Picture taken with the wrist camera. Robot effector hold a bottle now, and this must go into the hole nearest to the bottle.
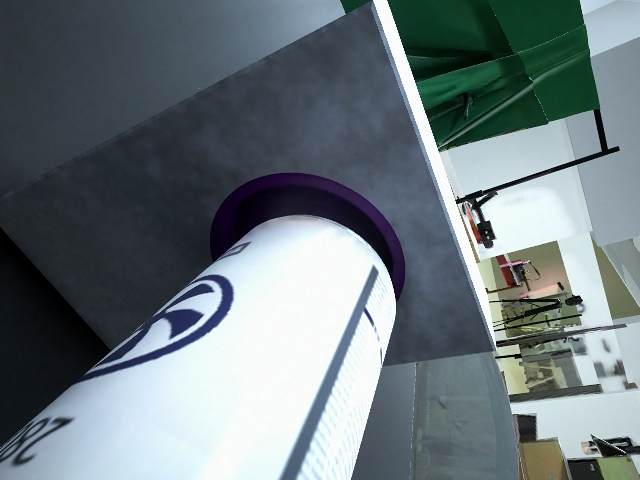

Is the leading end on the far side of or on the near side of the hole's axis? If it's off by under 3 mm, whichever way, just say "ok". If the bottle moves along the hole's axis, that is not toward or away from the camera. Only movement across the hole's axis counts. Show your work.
Leading end at x=312, y=290, hole at x=303, y=265
Gap along the axis ≈ 5.0 mm
Pushed straight in, it lands at x=315, y=281
Its miss has a component of 9.7 px to the far side
Scale that way ≈ 2.15 px/mm
Offset = 9.7 / 2.15 = 4.5 mm
Final answer: Far side
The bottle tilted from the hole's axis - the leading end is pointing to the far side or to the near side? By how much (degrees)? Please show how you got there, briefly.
If it were straight, the bottle would be seen about 42° from end-on
It's seen about 38° from end-on
Its tail end leans 42 - 38 = 4° to the near side, so its leading end points to the far side
Final answer: 4° to the far side
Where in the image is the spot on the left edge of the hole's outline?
x=221, y=232
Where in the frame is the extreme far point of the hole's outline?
x=280, y=323
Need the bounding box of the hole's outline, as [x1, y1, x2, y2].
[220, 184, 392, 331]
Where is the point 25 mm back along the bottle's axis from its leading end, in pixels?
x=285, y=333
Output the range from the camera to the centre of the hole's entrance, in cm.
14.7 cm
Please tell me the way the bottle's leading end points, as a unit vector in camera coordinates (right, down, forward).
[0.31, -0.42, 0.85]
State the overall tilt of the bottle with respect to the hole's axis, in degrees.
8
